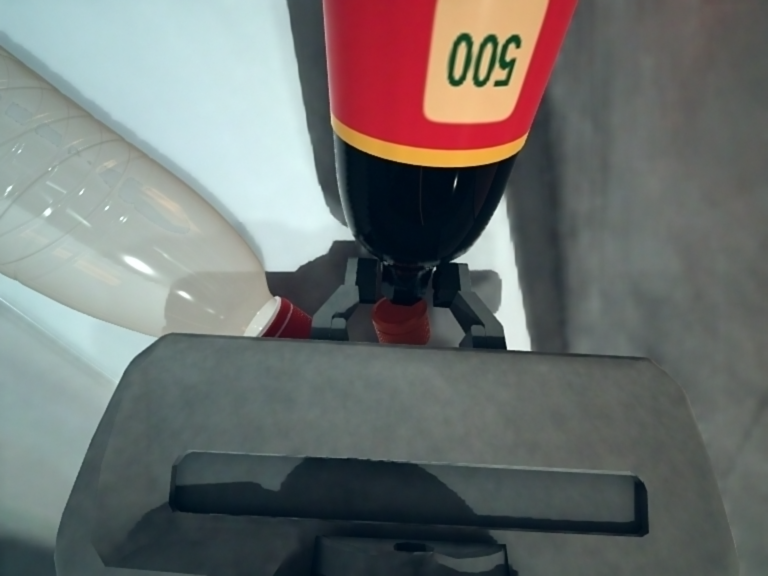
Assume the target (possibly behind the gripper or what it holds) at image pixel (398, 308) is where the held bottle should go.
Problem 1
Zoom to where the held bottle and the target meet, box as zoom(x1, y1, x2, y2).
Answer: zoom(240, 90, 500, 350)
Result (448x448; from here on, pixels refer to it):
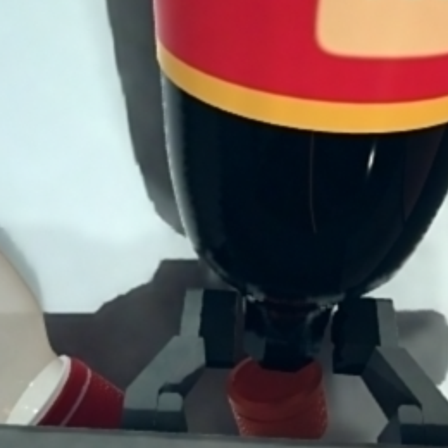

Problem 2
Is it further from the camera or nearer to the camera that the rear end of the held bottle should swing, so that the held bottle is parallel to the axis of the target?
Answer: further

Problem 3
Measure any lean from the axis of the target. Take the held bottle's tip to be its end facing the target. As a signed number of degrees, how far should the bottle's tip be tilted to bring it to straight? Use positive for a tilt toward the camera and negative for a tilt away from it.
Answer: +16°

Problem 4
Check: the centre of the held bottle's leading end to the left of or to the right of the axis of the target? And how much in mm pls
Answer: right, 5 mm

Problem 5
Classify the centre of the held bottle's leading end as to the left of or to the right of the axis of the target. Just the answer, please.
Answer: right

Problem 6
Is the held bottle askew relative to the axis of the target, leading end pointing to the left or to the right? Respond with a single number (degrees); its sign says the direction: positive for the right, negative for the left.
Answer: -13

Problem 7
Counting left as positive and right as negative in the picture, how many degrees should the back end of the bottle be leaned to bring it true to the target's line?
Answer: 13°

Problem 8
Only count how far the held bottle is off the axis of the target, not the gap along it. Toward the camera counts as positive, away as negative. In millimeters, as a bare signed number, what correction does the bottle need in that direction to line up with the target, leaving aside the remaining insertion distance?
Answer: 8

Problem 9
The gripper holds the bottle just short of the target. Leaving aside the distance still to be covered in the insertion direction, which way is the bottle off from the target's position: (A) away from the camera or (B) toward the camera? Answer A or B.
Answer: A

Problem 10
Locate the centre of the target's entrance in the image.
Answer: (273,376)

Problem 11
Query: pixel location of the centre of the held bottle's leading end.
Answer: (281,342)

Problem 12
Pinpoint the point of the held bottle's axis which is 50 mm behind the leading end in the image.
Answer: (301,205)

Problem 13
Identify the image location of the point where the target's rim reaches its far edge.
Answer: (268,353)

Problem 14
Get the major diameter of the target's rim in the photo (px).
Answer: 82 px

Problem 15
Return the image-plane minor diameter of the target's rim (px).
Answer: 49 px

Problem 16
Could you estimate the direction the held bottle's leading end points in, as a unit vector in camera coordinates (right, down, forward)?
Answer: [-0.05, 0.67, 0.74]

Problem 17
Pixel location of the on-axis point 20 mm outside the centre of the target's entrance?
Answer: (261,321)

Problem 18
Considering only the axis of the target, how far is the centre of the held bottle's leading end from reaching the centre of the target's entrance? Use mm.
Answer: 6 mm

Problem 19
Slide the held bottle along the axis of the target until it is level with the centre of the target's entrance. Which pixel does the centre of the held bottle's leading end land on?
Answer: (284,358)

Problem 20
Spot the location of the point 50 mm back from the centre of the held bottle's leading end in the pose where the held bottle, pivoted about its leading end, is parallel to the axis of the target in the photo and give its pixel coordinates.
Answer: (249,187)
